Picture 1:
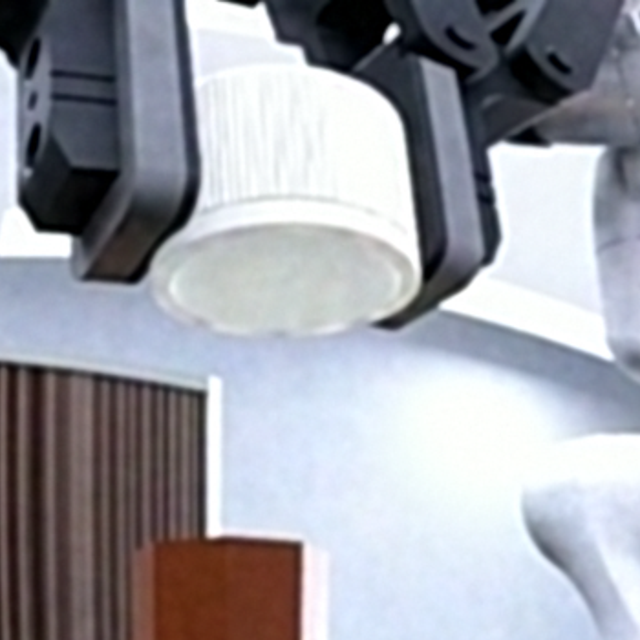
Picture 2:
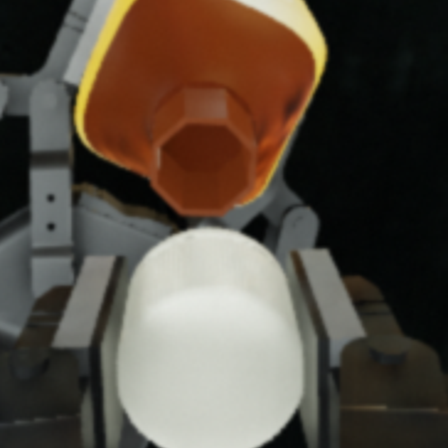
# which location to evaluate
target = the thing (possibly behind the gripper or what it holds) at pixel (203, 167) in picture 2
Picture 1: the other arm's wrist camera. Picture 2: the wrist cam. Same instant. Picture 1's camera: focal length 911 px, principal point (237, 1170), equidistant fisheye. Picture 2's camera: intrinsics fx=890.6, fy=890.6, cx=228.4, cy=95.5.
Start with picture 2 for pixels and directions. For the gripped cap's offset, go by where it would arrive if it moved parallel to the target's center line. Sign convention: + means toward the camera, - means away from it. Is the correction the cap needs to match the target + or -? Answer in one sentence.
The correction is +.
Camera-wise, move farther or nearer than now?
Nearer
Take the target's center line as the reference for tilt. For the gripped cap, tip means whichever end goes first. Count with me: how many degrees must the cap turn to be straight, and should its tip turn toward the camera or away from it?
5 degrees, toward the camera.
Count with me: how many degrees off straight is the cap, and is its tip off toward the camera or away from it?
5 degrees, away from the camera.
